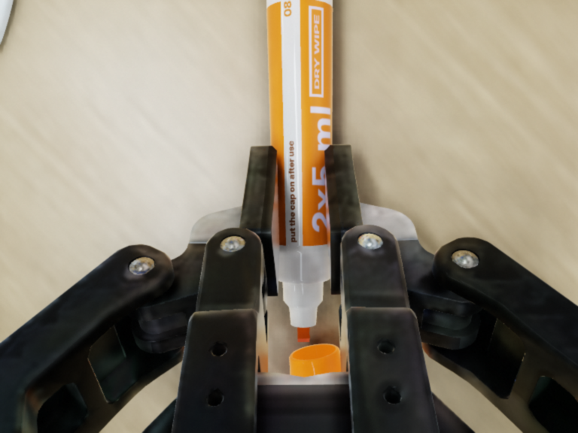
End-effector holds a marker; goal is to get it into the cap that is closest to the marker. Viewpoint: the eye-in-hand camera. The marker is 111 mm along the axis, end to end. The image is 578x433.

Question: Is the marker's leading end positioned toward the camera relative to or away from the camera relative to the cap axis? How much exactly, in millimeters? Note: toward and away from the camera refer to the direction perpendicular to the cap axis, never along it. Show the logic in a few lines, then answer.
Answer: Leading end at (303, 343), cap at (314, 352)
Gap along the axis ≈ 4.0 mm
Pushed straight in, it lands at (306, 356)
Its miss has a component of 3.4 px toward the camera
Scale that way ≈ 1.07 px/mm
Offset = 3.4 / 1.07 = 3.2 mm
Final answer: Toward, 3.2 mm
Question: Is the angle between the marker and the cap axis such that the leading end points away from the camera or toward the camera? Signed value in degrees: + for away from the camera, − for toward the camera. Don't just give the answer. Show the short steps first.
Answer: If it were straight, the marker would be seen about 74° from end-on
It's seen about 73° from end-on
Its tail end leans 74 - 73 = 1° toward the camera, so its leading end points away from the camera
Final answer: 1
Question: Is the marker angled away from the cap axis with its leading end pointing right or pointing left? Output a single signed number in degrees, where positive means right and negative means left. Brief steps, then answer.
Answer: Leading end at (303, 343)
50 mm back along its center line: (301, 169)
If it were straight, that would be at (273, 172)
The difference has a component of 28.5 px right
At about 3.54 px/mm, that's 28.5 / 3.54 = 8.1 mm
Its tail end leans asin(8.1 / 50) = 9° that way, so its leading end points left
Final answer: -9
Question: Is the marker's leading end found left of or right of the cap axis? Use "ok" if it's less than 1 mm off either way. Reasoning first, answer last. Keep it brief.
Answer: Leading end at (303, 343), cap at (314, 352)
Gap along the axis ≈ 4.0 mm
Pushed straight in, it lands at (306, 356)
Its miss has a component of 8.8 px left
Scale that way ≈ 3.43 px/mm
Offset = 8.8 / 3.43 = 2.6 mm
Final answer: Left
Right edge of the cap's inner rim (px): (335, 348)
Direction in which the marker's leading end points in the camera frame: [0.01, 1.00, 0.07]
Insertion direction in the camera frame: [0.17, 0.98, 0.06]
